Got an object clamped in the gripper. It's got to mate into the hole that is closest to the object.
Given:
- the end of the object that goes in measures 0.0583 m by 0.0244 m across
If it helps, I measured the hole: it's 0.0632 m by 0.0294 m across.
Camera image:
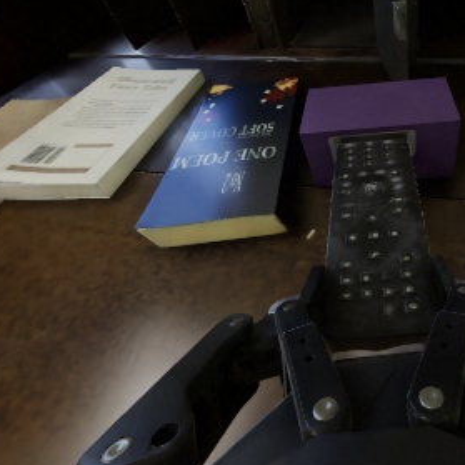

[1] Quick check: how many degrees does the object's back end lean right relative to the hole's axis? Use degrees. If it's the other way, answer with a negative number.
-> 0

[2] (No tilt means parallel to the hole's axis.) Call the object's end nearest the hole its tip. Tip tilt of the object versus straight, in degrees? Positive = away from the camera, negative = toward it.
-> +4°

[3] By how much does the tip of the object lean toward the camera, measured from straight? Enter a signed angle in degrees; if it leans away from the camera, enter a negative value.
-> -4°
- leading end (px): (373, 150)
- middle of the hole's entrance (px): (373, 147)
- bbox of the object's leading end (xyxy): [338, 137, 406, 162]
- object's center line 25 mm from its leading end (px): (374, 173)
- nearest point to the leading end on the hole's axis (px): (373, 152)
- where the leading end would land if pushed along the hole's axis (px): (373, 145)
